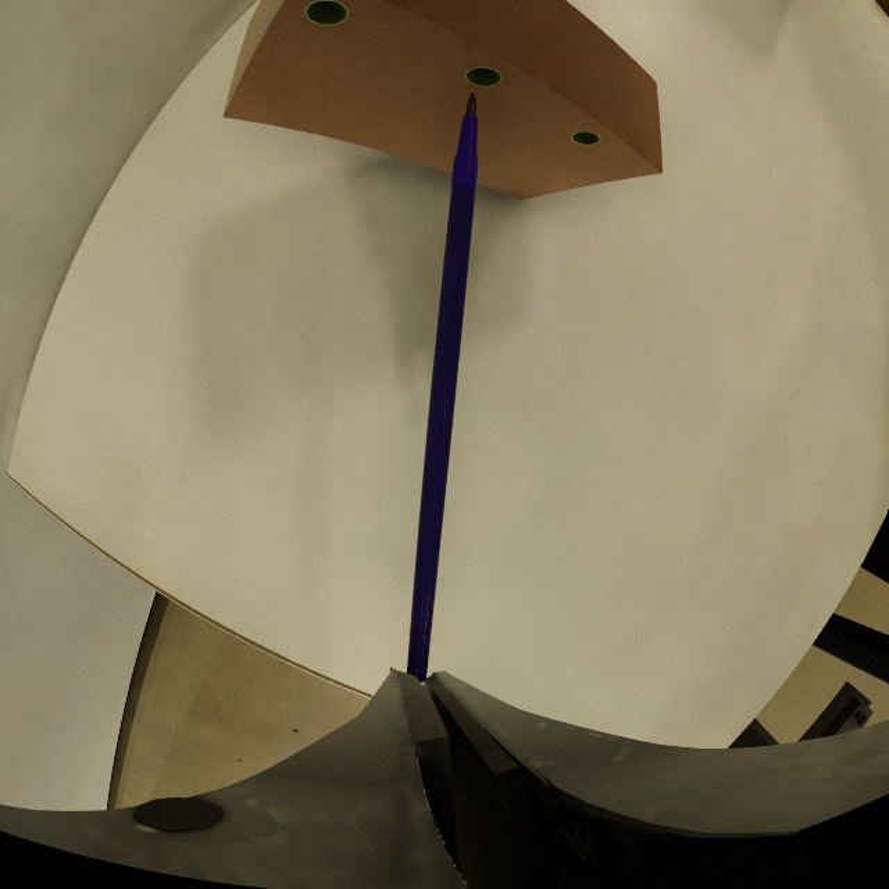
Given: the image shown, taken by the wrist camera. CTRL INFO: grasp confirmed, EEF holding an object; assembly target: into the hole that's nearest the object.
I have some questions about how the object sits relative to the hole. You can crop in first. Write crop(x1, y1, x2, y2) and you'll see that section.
crop(390, 10, 580, 200)
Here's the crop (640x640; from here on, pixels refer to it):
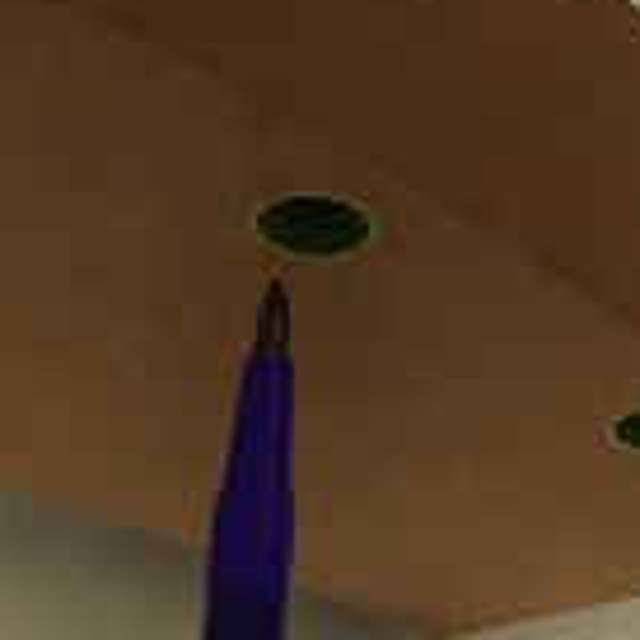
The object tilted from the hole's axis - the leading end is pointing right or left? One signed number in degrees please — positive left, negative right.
-1.3
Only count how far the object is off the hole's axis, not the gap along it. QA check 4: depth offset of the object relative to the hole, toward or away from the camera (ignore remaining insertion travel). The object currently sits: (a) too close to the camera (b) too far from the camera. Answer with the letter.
b
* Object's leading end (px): [278, 282]
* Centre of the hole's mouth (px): [313, 226]
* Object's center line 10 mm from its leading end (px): [261, 439]
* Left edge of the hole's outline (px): [256, 222]
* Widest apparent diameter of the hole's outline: 114 px
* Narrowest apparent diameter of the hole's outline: 59 px
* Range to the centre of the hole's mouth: 8.5 cm
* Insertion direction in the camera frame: [0.07, -0.98, -0.20]
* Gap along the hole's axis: 3 mm
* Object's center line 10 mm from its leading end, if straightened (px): [266, 439]
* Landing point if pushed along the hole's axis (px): [280, 243]
